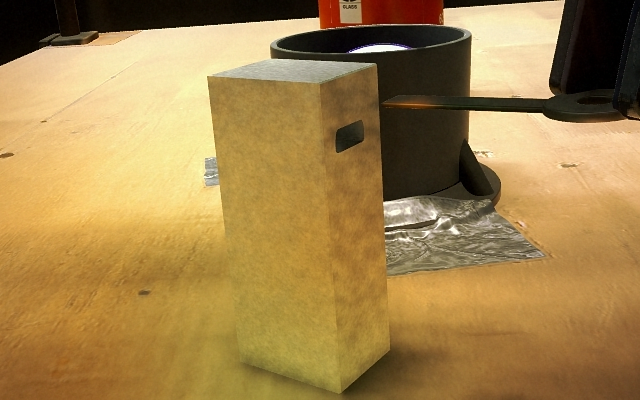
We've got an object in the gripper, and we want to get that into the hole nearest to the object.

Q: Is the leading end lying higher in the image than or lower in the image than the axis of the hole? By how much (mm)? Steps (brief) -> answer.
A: Leading end at (388, 100), hole at (349, 136)
Gap along the axis ≈ 12.2 mm
Pushed straight in, it lands at (343, 97)
Its miss has a component of 37.8 px toward the top of the picture
Scale that way ≈ 4.3 px/mm
Offset = 37.8 / 4.3 = 8.8 mm
=> higher, 8.8 mm
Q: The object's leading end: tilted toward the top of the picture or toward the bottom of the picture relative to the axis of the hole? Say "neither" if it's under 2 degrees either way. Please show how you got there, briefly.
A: Leading end at (388, 100)
30 mm back along its center line: (518, 103)
If it were straight, that would be at (517, 110)
The difference has a component of 7.7 px toward the top of the picture
At about 5.01 px/mm, that's 7.7 / 5.01 = 1.5 mm
Its rear end leans asin(1.5 / 30) = 3° that way, so its leading end points toward the bottom of the picture
=> down
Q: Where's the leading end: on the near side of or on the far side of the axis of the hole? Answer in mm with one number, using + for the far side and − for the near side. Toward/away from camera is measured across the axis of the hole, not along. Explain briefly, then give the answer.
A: Leading end at (388, 100), hole at (349, 136)
Gap along the axis ≈ 12.2 mm
Pushed straight in, it lands at (343, 97)
Its miss has a component of 10.4 px to the near side
Scale that way ≈ 2.34 px/mm
Offset = 10.4 / 2.34 = 4.4 mm
=> -4.4
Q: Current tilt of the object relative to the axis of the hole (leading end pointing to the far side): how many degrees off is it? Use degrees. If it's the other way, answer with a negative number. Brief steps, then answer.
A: If it were straight, the object would be seen about 60° from end-on
It's seen about 60° from end-on
Its rear end leans 60 - 60 = 0°
=> 0
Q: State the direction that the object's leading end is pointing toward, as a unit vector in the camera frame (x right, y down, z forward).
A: [-0.82, -0.08, 0.56]
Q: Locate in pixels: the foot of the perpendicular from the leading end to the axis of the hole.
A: (394, 140)
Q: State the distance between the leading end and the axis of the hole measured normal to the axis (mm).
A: 9.9 mm
